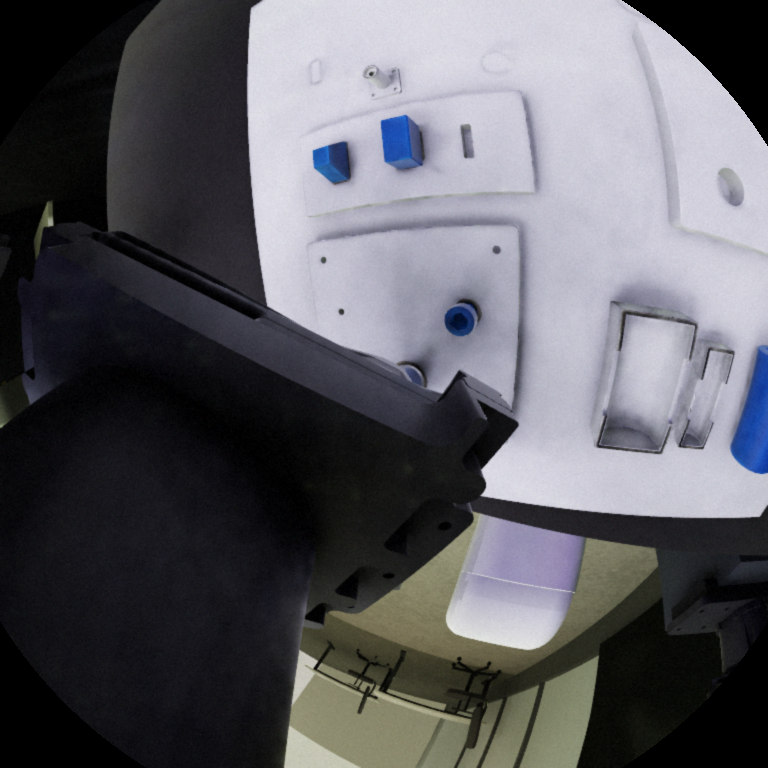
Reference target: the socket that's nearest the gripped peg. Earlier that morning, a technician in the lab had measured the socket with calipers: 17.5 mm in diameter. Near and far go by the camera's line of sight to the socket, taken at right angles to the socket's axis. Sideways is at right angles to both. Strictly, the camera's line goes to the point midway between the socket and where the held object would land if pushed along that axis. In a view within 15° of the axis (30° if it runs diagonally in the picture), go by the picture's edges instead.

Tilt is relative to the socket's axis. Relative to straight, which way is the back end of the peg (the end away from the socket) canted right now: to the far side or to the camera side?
Camera side
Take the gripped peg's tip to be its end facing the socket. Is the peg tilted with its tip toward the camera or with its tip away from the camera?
It's tilted 11.1° with its tip away from the camera.
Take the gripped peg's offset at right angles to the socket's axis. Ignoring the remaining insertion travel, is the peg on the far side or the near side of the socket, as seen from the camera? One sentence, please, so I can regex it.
It is on the near side.
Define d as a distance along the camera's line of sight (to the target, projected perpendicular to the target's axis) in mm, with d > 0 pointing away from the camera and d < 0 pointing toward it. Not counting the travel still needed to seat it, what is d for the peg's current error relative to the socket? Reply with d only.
-2.7
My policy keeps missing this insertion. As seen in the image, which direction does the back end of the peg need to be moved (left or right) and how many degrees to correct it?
Right, 13.6 degrees
